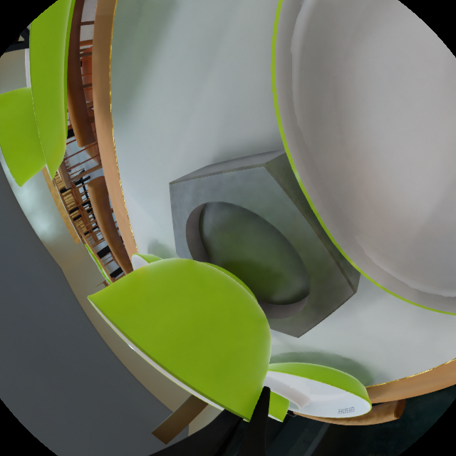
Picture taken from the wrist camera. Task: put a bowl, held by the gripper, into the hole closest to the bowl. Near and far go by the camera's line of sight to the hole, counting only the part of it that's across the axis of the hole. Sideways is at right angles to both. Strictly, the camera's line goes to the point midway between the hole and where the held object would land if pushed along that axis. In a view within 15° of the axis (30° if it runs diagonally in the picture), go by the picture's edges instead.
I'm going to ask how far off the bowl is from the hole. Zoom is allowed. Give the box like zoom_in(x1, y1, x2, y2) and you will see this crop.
zoom_in(140, 150, 390, 400)
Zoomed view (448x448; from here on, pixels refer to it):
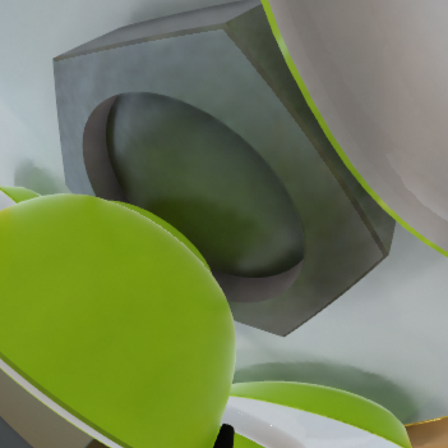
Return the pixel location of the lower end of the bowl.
(143, 260)
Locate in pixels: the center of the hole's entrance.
(176, 214)
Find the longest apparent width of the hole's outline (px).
264
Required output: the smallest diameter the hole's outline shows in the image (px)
154
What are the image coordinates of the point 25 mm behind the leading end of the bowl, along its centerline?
(107, 307)
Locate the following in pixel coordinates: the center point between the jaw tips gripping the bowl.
(213, 428)
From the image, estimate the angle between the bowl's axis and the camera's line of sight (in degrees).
61
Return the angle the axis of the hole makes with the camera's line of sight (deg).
58
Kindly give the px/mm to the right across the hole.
3.0
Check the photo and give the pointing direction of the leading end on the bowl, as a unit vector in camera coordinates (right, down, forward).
[0.49, -0.50, 0.71]
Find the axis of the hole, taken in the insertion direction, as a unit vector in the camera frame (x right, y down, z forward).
[0.60, -0.50, 0.62]
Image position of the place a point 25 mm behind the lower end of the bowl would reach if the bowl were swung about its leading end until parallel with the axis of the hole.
(101, 305)
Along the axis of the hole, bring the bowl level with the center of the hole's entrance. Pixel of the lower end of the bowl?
(154, 249)
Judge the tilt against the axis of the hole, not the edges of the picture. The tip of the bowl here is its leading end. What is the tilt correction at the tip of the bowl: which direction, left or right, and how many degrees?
Right, 5°
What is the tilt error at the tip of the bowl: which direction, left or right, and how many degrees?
Left, 5°
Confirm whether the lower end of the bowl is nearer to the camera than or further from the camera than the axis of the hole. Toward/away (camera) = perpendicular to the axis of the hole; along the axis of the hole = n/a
further
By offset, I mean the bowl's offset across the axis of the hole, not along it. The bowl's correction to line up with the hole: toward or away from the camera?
Toward
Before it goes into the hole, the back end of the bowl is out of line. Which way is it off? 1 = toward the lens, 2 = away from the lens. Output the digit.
1
